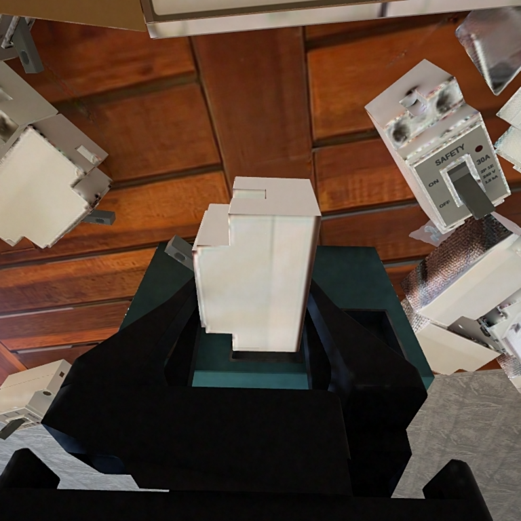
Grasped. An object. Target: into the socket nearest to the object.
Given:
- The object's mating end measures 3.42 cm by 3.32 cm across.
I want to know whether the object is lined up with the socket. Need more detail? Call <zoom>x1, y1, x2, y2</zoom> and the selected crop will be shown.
<zoom>110, 150, 370, 410</zoom>
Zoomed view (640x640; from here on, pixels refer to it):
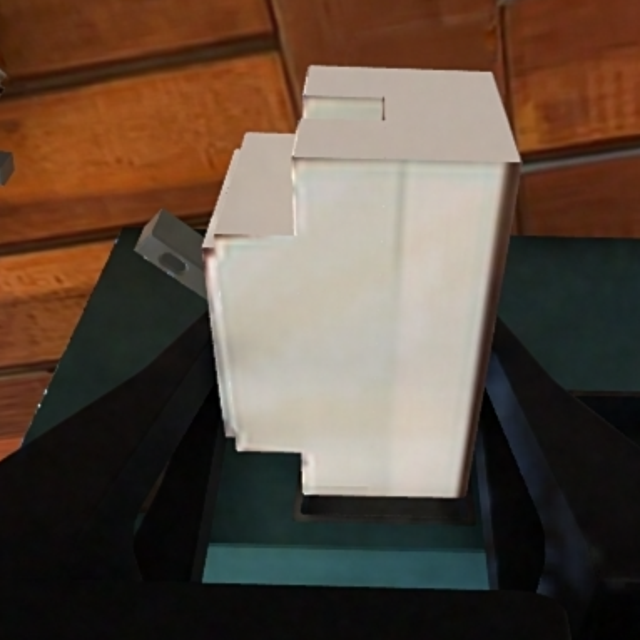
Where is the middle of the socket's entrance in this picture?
[384, 448]
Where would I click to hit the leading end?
[384, 434]
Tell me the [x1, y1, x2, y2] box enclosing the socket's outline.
[300, 389, 467, 518]
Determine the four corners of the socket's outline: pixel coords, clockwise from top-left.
[313, 389], [455, 392], [467, 518], [300, 514]
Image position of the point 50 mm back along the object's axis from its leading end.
[393, 255]
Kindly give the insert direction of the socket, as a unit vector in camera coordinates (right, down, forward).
[-0.02, 0.79, 0.61]
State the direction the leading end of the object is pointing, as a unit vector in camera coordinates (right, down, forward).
[-0.02, 0.78, 0.63]
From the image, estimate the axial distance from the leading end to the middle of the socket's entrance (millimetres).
2 mm
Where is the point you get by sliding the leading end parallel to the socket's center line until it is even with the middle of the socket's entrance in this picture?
[383, 440]
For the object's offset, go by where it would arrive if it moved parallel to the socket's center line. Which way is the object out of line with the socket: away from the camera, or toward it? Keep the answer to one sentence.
It is out of line away from the camera.
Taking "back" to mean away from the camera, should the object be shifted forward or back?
forward
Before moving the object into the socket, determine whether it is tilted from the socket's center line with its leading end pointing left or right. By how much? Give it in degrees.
Left, 1°
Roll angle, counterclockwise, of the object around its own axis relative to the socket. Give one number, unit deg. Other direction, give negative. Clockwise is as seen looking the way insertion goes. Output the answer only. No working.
0
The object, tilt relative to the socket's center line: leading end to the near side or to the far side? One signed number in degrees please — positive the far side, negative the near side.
1
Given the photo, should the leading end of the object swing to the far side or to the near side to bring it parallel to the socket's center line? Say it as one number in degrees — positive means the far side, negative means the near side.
-1
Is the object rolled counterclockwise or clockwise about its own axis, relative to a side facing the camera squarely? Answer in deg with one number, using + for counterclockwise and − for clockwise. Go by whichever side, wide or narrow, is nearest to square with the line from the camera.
2
